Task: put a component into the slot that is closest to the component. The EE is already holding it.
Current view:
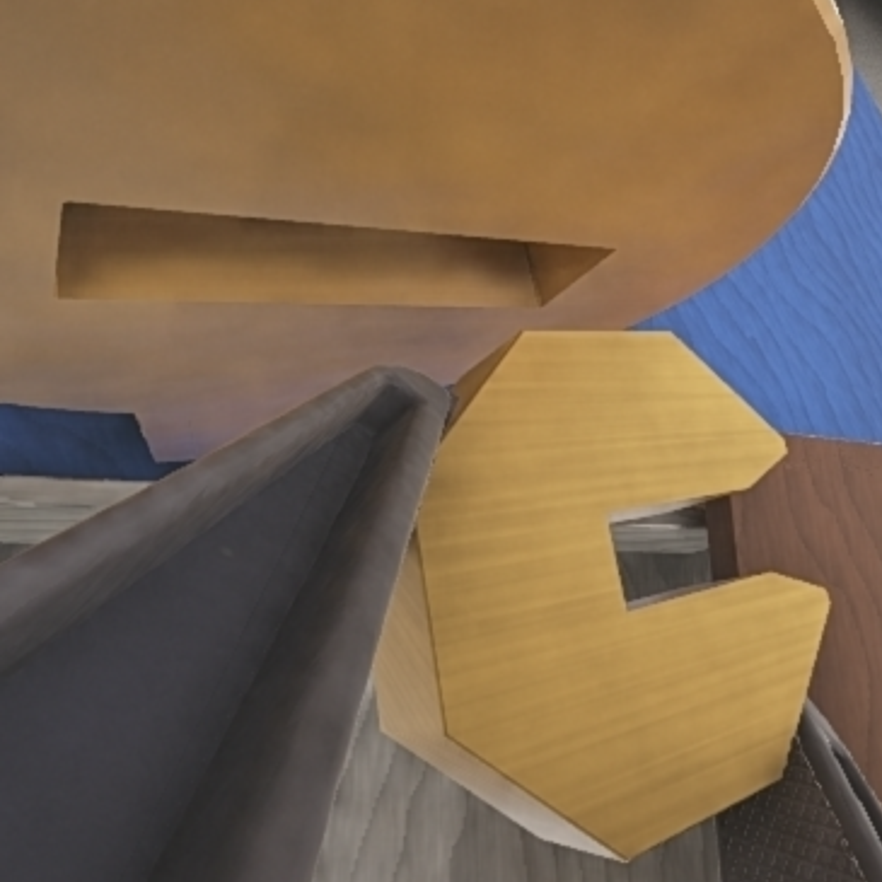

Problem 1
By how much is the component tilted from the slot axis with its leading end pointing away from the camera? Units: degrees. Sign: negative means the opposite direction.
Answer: 0
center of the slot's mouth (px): (371, 270)
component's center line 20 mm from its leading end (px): (606, 543)
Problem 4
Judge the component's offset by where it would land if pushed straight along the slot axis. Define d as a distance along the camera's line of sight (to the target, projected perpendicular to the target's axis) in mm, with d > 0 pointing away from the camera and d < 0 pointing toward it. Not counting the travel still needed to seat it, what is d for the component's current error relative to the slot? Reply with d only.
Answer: 12
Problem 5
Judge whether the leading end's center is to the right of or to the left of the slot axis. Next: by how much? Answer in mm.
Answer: 17 mm right
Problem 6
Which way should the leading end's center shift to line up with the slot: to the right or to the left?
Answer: left
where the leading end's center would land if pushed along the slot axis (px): (551, 288)
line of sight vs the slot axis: 65°
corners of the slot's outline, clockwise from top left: (62, 201), (617, 248), (540, 308), (52, 298)
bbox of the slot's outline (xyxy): [52, 201, 617, 308]
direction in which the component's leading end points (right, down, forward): [-0.22, -0.94, 0.26]
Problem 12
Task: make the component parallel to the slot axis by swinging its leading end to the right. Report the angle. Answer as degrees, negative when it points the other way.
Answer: -1
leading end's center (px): (566, 353)
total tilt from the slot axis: 1°
